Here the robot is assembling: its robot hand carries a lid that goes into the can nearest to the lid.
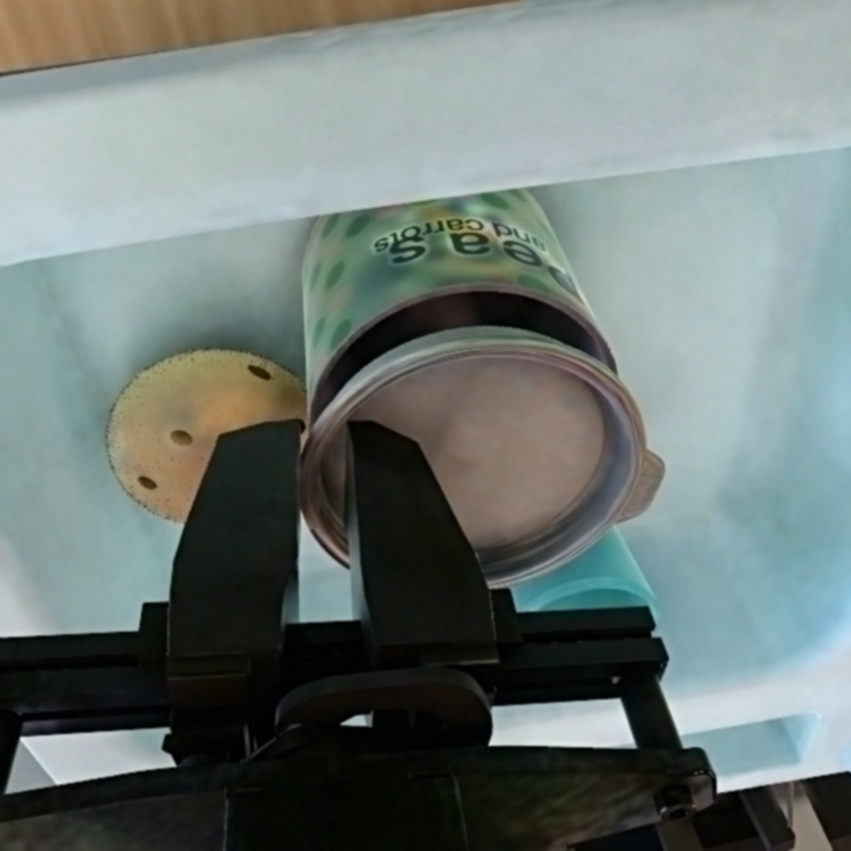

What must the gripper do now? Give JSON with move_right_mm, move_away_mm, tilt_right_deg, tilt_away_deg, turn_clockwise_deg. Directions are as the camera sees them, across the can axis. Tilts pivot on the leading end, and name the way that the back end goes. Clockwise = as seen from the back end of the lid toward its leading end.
{"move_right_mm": 1.3, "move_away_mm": 0.3, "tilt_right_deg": 0, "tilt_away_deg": 0, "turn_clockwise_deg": 0}

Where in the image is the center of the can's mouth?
(465, 418)

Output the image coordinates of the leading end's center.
(467, 451)

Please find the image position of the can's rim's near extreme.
(436, 296)

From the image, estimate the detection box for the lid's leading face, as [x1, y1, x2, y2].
[315, 325, 614, 551]

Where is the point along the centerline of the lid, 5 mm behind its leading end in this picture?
(471, 469)

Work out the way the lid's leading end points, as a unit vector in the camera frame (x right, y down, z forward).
[-0.12, -0.65, 0.75]

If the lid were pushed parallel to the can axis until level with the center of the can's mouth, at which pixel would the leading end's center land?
(459, 418)
